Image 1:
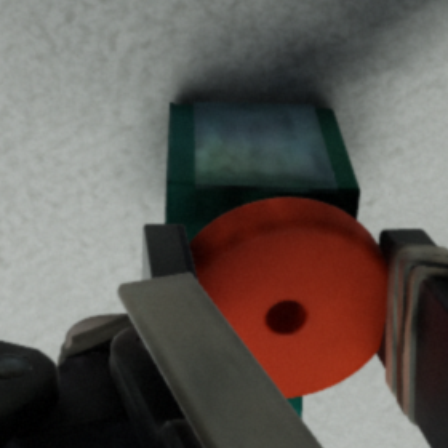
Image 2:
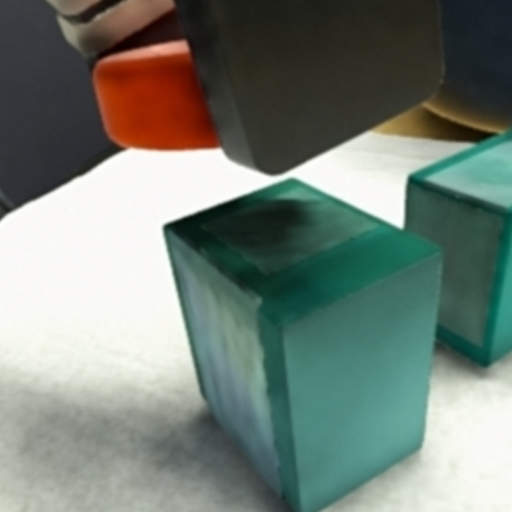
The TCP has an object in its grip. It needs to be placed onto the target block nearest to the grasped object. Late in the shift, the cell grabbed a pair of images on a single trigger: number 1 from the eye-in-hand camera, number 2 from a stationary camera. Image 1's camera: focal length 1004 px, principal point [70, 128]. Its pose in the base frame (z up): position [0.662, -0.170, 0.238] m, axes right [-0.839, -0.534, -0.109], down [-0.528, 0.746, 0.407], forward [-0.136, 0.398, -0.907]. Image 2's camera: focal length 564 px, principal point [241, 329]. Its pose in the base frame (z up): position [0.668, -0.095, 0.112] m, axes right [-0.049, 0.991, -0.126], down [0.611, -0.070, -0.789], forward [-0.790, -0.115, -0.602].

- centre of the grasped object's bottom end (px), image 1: [275, 284]
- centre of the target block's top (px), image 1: [259, 248]
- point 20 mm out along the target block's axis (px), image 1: [266, 309]
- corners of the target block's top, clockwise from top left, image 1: [167, 182], [361, 189], [347, 311], [164, 303]
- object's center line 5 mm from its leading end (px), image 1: [281, 302]
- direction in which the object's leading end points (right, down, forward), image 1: [-0.01, -0.46, 0.89]
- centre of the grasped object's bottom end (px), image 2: [252, 117]
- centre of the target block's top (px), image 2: [286, 229]
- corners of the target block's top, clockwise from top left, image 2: [155, 219], [292, 169], [445, 241], [276, 320]
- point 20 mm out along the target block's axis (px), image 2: [273, 82]
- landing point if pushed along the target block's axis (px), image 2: [265, 231]
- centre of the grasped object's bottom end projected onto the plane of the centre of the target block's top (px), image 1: [269, 236]

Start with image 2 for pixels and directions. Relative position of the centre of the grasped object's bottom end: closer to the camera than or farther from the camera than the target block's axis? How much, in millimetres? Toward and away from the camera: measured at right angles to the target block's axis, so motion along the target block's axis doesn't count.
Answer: 0.1 mm farther

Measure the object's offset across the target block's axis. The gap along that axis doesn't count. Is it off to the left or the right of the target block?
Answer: left

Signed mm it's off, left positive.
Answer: 3.0 mm

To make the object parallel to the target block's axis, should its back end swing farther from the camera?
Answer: no

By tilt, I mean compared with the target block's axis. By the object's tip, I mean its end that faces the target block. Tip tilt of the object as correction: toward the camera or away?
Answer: As correction, the tip should be tilted 7° away from the camera.

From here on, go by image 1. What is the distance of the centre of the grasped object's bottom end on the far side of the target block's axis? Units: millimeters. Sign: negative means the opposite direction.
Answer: -2.2

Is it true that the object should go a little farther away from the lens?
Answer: Yes

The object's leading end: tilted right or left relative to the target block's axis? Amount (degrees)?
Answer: 6° left

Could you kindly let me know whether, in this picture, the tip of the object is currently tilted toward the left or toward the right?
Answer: The tip is tilted toward the left.
